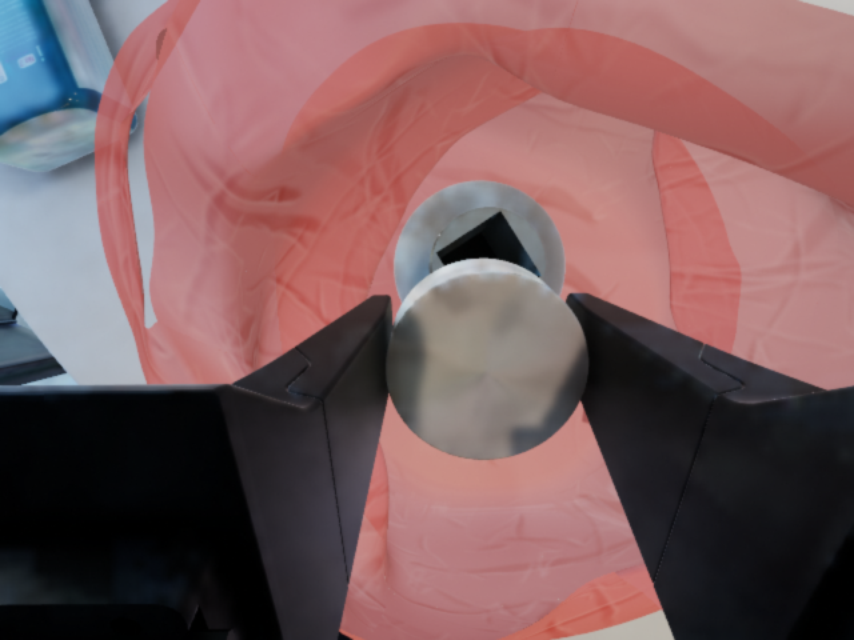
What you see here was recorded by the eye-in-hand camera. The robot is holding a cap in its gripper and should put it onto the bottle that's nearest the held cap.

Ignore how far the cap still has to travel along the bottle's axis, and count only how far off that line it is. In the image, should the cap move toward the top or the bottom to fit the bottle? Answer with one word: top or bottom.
top

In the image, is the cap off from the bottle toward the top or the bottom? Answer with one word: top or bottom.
bottom

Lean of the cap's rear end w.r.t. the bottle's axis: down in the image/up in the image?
Down

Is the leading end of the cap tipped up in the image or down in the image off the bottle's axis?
Up
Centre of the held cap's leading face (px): [479, 346]
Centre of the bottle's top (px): [488, 264]
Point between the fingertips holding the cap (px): [468, 316]
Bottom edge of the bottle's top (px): [488, 320]
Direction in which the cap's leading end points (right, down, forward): [0.00, -0.28, 0.96]

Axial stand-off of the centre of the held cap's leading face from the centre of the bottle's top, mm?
Can't tell exactly from nearly end-on: about 24 to 39 mm. A side view would help.
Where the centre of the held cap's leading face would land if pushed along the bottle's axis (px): [470, 334]
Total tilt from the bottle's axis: 12°
